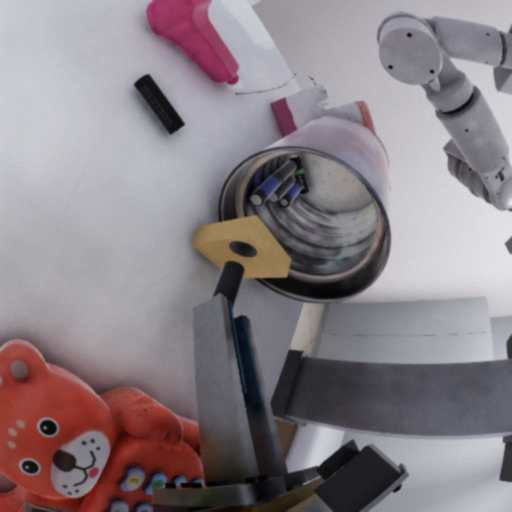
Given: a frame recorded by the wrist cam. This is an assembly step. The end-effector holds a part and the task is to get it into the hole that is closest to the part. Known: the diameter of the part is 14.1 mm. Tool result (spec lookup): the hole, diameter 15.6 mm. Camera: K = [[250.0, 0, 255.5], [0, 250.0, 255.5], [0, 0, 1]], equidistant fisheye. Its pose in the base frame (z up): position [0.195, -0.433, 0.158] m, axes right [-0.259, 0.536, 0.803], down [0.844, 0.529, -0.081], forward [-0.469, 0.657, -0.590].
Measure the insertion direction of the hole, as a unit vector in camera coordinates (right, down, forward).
[0.26, -0.84, 0.47]
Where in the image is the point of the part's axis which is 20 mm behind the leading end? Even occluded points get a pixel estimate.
[226, 291]
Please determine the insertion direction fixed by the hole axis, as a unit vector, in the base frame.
[-1.00, 0.00, 0.00]
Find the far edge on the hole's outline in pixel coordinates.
[241, 254]
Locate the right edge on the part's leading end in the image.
[244, 268]
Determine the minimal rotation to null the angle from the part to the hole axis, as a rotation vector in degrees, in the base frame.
[0, 6, 6]
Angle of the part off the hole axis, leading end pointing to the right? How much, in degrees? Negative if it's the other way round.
0
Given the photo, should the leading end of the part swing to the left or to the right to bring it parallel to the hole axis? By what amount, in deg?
0°
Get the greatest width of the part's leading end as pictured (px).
21 px
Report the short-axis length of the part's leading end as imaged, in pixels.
11 px
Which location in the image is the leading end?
[234, 265]
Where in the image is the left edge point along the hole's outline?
[231, 245]
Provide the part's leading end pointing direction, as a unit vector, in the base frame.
[-0.99, 0.10, -0.11]
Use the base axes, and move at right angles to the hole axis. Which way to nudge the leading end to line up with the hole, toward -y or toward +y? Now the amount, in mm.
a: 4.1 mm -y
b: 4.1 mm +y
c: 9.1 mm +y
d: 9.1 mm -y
a
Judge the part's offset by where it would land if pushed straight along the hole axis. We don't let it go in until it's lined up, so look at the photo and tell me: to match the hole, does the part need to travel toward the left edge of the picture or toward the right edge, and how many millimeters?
Toward the right edge, 1.6 mm
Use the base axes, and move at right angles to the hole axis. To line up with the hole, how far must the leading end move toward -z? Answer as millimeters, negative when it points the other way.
-6.5
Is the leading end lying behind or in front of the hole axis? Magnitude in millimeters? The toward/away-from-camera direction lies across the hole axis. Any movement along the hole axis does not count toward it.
Behind, 7.6 mm
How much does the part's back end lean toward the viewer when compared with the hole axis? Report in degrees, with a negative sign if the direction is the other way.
8
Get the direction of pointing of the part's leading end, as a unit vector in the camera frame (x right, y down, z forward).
[0.23, -0.77, 0.59]
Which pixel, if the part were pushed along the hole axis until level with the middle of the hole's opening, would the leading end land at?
[238, 253]
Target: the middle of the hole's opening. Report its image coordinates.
[243, 249]
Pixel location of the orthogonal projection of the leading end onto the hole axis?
[238, 261]
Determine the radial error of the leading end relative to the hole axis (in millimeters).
7.7 mm
